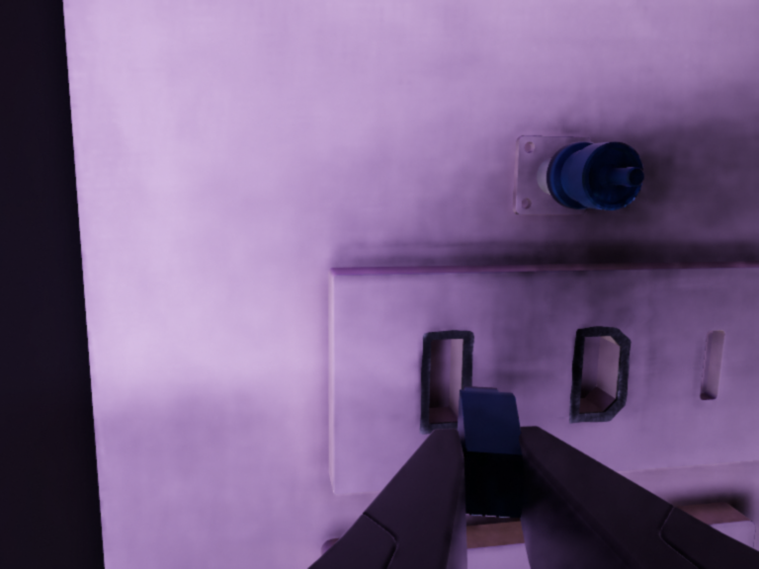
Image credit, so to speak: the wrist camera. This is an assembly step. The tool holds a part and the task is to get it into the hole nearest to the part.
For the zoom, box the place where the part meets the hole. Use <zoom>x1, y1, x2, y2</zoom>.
<zoom>370, 289, 650, 569</zoom>
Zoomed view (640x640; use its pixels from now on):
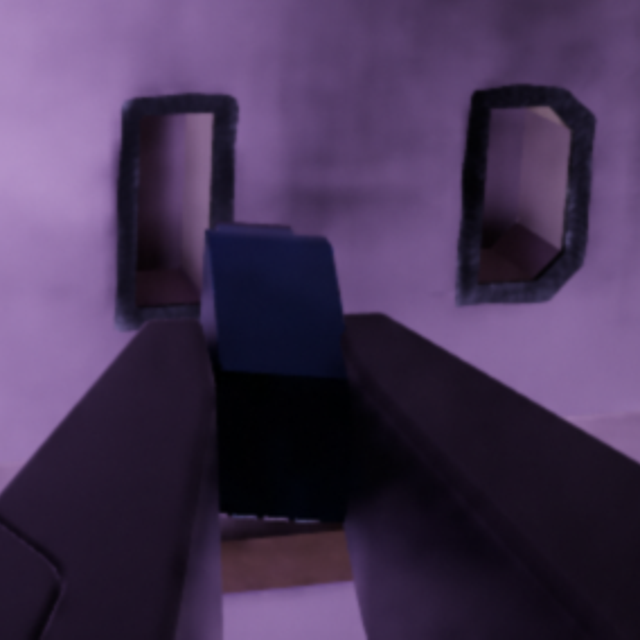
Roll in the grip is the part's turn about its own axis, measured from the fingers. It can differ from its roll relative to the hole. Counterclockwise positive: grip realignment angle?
+5.8°
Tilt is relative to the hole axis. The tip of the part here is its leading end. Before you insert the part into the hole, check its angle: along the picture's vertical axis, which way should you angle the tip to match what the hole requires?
Up
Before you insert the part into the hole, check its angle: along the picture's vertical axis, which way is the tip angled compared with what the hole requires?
Down
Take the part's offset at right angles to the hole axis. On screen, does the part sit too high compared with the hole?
No
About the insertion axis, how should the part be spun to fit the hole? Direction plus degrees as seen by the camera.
CCW 2.5°
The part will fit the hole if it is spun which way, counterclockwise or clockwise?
counterclockwise
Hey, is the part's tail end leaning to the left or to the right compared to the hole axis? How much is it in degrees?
13.8 deg left
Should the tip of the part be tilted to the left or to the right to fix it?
The tip should be tilted to the left.
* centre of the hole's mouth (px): [175, 211]
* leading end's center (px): [245, 331]
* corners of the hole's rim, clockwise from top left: [139, 114], [216, 111], [209, 304], [134, 309]
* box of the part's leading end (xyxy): [201, 220, 290, 442]
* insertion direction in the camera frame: [-0.18, -0.18, 0.97]
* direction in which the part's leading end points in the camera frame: [0.06, -0.06, 1.00]
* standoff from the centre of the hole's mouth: 19 mm
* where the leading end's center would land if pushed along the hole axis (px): [182, 252]
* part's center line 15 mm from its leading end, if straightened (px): [313, 415]
